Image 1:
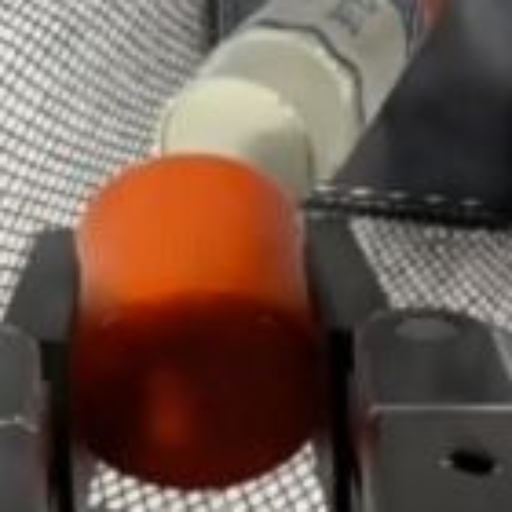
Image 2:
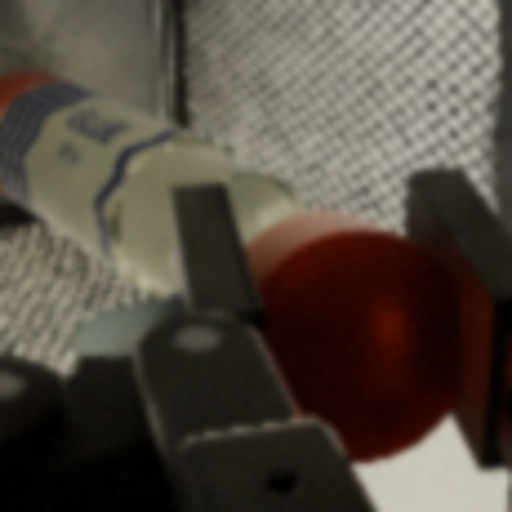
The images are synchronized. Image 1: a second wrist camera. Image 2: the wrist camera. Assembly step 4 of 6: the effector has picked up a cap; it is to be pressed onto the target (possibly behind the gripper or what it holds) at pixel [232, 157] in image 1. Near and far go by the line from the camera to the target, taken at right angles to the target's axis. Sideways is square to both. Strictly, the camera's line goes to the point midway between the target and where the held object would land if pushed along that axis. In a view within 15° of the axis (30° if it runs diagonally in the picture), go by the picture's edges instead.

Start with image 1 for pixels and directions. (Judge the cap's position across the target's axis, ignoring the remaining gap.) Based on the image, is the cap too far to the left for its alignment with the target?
No
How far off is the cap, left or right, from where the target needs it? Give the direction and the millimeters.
4.5 mm right
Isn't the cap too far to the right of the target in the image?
Yes
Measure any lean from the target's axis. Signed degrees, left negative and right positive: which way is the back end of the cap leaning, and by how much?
+21°
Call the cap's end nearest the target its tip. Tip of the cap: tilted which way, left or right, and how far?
21° to the left
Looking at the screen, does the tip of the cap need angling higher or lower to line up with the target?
Lower
